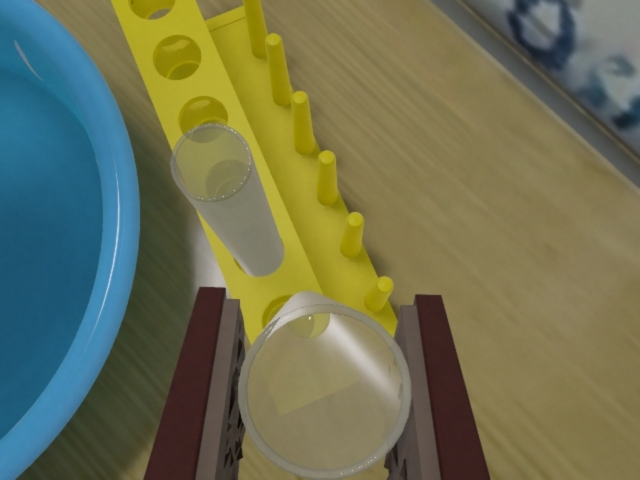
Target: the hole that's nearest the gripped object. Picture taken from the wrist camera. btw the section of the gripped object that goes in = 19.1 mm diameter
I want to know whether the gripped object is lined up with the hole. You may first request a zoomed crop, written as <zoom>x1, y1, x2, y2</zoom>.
<zoom>220, 230, 400, 410</zoom>
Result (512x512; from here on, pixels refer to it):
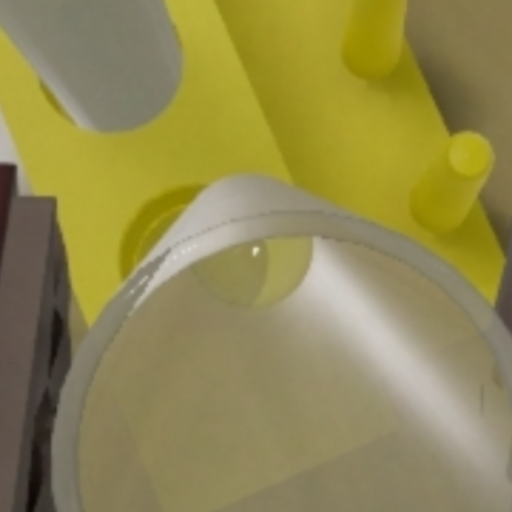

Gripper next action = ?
Swing the gripped object's back end 2.2 degrees left and 7.6 degrees up in the image, pivoting on its bottom. Move the gripped object 8.1 mm left and 2.3 mm down in the image. Then push it straight in.

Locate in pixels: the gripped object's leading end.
(248, 241)

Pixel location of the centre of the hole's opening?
(193, 259)

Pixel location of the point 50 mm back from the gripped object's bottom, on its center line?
(253, 260)

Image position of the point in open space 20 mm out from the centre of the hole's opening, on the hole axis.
(184, 247)

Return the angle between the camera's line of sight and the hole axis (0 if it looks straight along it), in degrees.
5.6 degrees

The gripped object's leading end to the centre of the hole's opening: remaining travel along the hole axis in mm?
Hard to tell when looking along the axis: roughly 0 to 17 mm. A look from the side would settle it.

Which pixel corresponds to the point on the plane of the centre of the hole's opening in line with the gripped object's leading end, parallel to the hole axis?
(249, 242)

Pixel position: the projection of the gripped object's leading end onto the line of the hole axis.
(192, 257)

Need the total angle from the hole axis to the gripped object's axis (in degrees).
7.9 degrees

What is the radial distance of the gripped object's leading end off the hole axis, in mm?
8.4 mm
